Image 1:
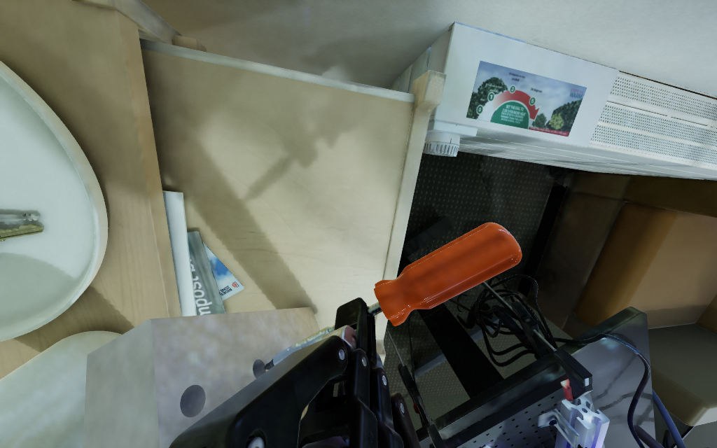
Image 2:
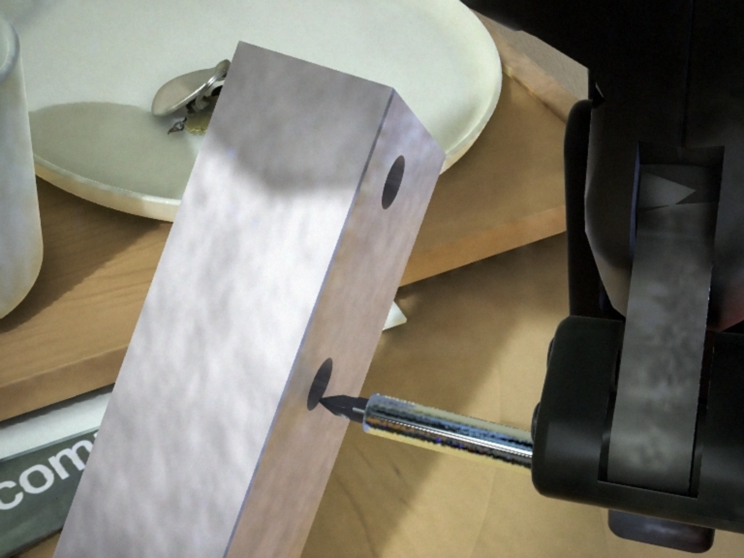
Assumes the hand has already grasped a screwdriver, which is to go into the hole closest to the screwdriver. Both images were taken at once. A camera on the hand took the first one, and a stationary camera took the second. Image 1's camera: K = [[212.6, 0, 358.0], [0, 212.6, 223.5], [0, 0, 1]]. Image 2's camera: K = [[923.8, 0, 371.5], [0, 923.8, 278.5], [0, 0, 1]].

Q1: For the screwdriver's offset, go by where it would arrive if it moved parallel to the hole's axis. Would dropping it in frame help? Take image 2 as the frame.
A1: No
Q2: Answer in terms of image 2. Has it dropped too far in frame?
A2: Yes
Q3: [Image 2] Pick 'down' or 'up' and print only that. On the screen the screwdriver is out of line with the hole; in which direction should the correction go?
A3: up
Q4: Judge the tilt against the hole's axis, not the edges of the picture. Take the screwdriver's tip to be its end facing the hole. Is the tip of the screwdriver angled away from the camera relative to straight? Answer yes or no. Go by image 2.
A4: yes
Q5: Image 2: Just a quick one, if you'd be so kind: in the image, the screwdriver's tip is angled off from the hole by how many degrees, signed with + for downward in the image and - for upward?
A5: +8°
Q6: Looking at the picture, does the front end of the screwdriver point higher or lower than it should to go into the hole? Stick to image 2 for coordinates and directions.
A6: lower
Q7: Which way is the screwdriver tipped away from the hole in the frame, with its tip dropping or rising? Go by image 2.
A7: dropping
